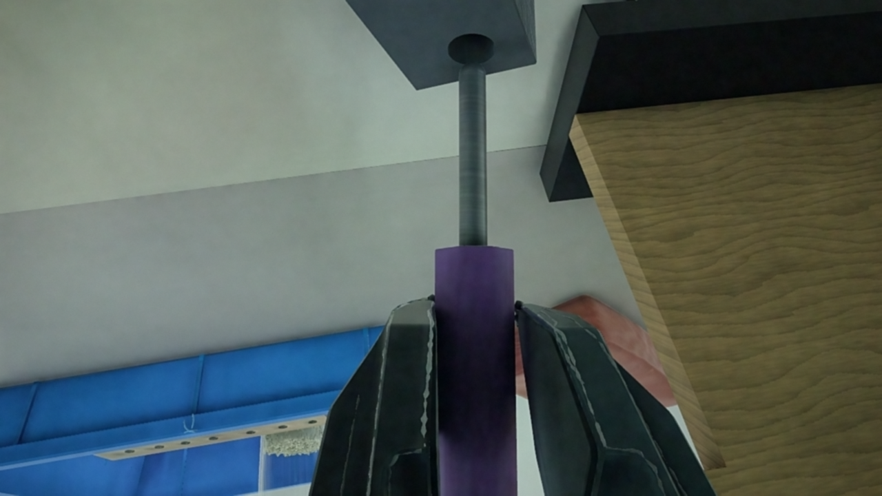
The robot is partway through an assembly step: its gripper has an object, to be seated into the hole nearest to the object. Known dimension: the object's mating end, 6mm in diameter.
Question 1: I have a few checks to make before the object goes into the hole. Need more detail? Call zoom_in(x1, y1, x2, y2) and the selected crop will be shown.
zoom_in(350, 0, 560, 210)
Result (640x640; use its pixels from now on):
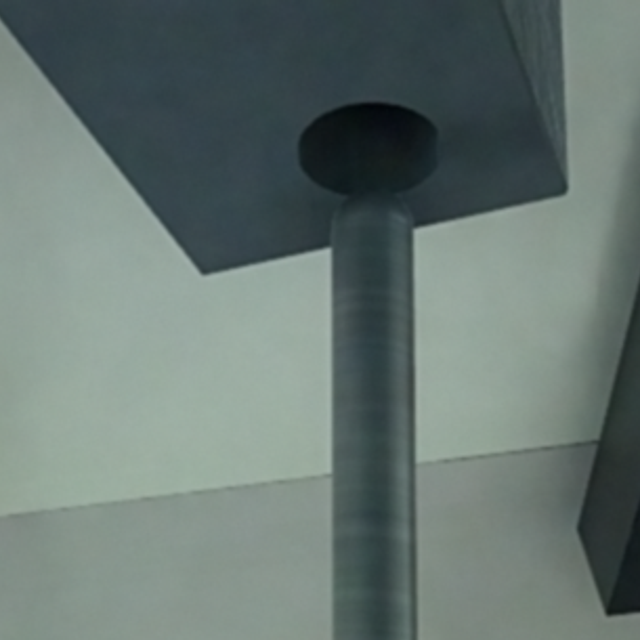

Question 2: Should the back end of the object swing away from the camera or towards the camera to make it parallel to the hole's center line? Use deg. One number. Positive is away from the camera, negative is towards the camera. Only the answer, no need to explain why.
-8

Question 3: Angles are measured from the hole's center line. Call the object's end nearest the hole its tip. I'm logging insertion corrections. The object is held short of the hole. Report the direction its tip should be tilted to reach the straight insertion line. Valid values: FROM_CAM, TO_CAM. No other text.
FROM_CAM

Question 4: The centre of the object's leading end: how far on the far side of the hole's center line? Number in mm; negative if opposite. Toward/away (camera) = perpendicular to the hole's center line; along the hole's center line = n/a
0

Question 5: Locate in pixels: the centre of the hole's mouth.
(369, 152)

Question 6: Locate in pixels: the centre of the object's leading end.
(372, 192)

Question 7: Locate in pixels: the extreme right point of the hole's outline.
(443, 150)

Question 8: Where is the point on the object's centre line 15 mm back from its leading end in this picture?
(373, 390)

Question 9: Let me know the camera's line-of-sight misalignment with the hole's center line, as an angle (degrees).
53

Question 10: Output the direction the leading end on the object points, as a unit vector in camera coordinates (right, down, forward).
[0.00, -0.99, 0.14]

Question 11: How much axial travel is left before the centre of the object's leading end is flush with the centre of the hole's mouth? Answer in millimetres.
3 mm

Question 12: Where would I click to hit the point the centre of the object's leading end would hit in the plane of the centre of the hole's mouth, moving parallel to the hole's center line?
(372, 155)

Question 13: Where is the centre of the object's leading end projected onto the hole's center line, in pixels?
(369, 189)

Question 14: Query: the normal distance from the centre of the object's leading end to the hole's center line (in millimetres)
0
